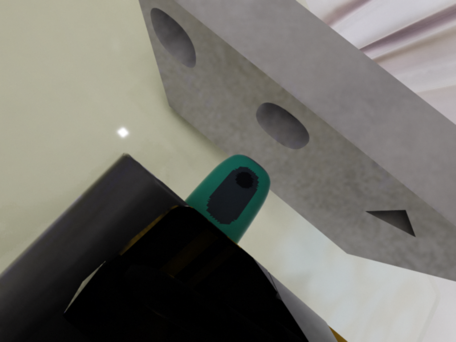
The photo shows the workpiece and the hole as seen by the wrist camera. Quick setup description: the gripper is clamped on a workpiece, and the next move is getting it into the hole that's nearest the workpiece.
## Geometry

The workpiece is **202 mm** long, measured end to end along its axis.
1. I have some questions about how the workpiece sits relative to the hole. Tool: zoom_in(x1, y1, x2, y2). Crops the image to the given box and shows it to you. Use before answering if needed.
zoom_in(200, 70, 370, 240)
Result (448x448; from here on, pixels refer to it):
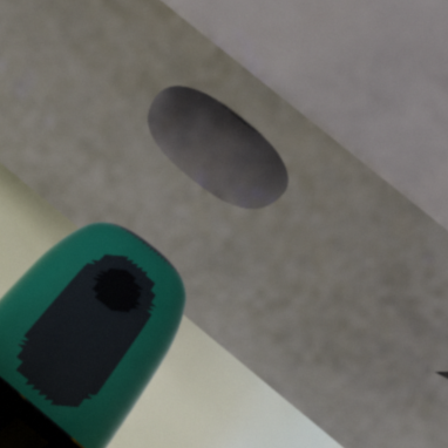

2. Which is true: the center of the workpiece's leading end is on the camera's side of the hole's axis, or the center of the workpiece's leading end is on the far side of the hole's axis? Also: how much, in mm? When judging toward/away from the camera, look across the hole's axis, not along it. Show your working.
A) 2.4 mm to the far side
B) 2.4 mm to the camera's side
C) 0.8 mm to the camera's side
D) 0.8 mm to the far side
Leading end at (145, 250), hole at (213, 151)
Gap along the axis ≈ 26.2 mm
Pushed straight in, it lands at (225, 152)
Its miss has a component of 6.7 px towards the camera
Scale that way ≈ 2.84 px/mm
Offset = 6.7 / 2.84 = 2.4 mm
So: B

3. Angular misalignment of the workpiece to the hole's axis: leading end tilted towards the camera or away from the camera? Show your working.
If it were straight, the workpiece would be seen about 70° from end-on
It's seen about 68° from end-on
Its tail end leans 70 - 68 = 2° towards the camera, so its leading end points away from the camera
So: Away
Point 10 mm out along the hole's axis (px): (184, 186)
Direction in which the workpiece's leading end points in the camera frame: [0.61, -0.74, 0.27]
